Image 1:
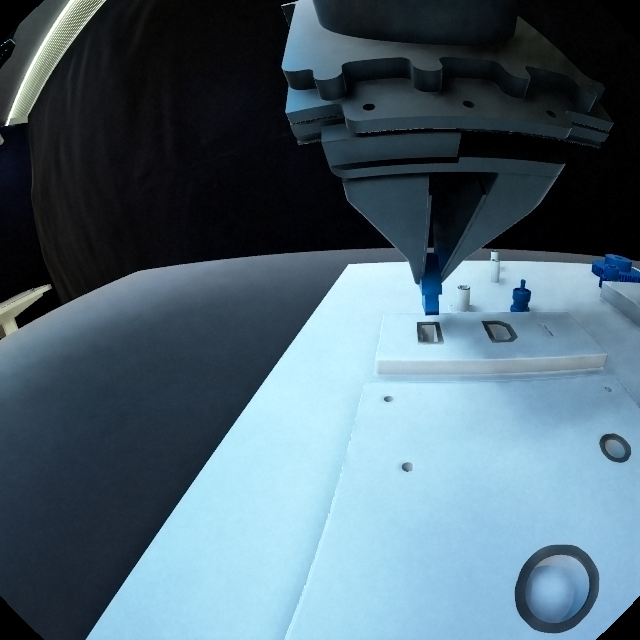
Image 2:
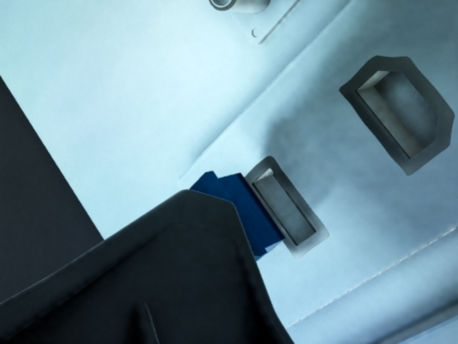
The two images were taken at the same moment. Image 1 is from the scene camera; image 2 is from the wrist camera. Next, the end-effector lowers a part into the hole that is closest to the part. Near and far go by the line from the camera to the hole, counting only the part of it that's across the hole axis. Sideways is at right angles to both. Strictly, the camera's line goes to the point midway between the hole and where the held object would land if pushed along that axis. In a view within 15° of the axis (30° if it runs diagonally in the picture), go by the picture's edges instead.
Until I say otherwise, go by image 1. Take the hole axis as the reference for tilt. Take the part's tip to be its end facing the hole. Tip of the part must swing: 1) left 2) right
1

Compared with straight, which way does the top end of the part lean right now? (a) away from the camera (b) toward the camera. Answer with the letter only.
a

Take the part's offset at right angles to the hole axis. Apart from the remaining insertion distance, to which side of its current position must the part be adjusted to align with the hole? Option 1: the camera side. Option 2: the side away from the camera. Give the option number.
1

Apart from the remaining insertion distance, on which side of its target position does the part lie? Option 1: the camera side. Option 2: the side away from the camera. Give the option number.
2
